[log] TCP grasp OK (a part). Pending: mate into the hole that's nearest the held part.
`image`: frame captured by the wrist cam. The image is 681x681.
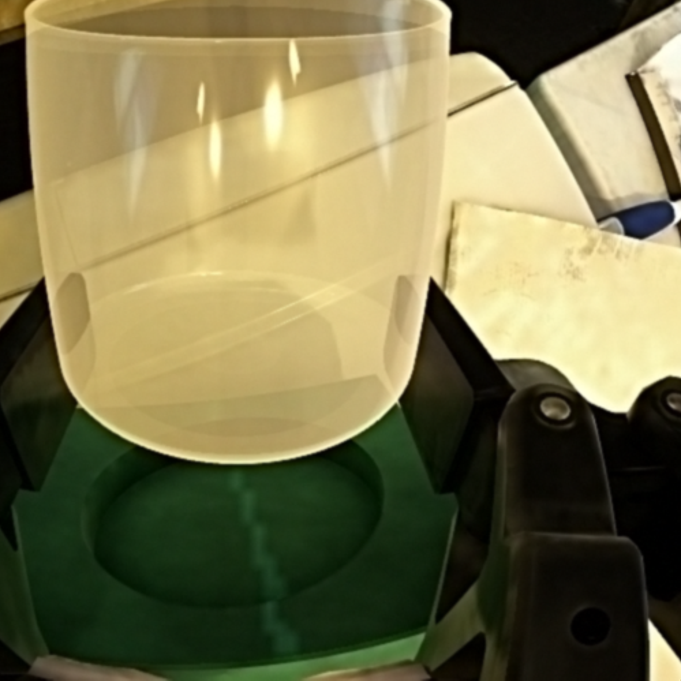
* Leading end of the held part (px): (236, 353)
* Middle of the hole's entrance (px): (229, 492)
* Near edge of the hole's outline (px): (245, 606)

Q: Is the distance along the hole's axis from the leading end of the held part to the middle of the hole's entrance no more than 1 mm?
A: No
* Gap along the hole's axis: 38.7 mm
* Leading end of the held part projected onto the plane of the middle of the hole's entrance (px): (259, 509)

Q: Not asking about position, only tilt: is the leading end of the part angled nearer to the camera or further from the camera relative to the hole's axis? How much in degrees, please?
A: 9° further

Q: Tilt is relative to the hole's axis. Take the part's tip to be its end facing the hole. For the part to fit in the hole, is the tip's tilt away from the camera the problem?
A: Yes

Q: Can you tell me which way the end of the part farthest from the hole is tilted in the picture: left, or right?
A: Right

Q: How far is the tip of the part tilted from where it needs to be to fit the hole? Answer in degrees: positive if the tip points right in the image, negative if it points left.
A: -6°

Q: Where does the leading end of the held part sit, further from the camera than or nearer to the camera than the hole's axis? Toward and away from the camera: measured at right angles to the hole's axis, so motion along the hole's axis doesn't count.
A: Nearer

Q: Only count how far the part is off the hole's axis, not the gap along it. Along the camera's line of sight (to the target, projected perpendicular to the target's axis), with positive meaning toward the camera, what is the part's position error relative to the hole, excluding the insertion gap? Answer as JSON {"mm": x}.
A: {"mm": 7.3}
